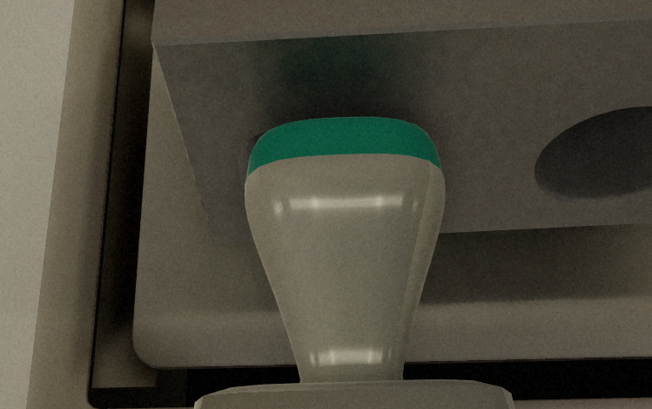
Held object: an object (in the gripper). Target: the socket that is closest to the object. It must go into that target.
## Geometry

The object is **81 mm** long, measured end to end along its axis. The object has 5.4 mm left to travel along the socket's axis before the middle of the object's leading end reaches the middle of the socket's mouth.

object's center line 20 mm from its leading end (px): (347, 272)
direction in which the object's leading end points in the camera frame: [-0.02, -0.87, 0.50]
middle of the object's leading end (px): (342, 147)
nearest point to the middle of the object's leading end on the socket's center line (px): (333, 202)
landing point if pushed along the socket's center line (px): (341, 118)

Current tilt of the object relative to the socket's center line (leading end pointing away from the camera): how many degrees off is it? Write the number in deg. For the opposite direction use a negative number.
-3

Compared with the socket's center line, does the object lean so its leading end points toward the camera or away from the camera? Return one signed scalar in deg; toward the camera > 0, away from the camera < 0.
+3

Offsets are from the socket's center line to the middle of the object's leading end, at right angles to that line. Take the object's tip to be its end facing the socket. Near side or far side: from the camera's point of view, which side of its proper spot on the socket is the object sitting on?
Near side

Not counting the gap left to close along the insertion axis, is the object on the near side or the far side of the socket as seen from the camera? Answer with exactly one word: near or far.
near

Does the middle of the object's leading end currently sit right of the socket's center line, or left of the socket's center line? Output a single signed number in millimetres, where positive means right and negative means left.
+2
